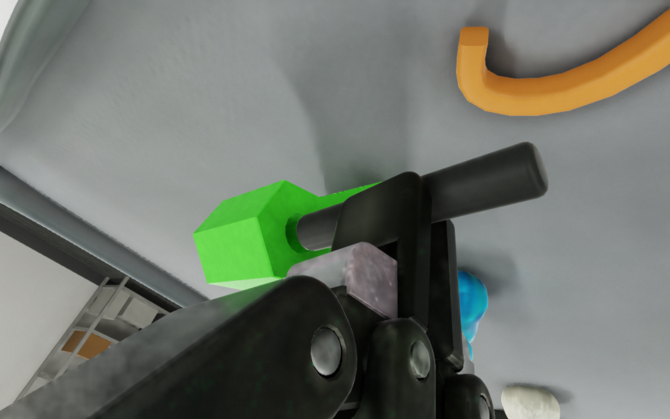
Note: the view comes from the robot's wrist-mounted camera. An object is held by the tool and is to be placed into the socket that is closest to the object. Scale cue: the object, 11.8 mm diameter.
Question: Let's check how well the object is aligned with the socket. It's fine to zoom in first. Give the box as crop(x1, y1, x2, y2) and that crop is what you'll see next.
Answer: crop(250, 170, 380, 300)
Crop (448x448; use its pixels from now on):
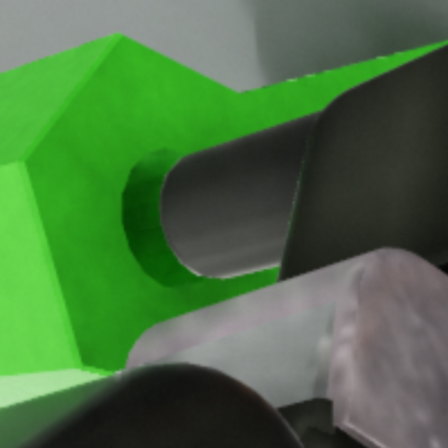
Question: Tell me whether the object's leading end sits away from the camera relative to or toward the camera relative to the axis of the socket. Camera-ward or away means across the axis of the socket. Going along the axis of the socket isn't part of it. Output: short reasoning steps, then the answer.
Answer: Leading end at [197, 218], socket at [174, 218]
Gap along the axis ≈ 6.9 mm
Pushed straight in, it lands at [145, 228]
Its miss has a component of 30.1 px toward the camera
Scale that way ≈ 7.25 px/mm
Offset = 30.1 / 7.25 = 4.2 mm
Answer: Toward
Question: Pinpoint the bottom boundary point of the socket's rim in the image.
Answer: [187, 288]
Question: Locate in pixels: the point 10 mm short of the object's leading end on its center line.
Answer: [276, 196]
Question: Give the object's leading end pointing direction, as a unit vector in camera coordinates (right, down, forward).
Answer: [-0.74, 0.24, 0.63]
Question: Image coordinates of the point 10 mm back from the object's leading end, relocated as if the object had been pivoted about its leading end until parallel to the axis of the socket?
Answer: [278, 202]
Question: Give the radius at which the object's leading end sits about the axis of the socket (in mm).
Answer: 4.2 mm
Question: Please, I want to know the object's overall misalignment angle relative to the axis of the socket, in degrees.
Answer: 4°
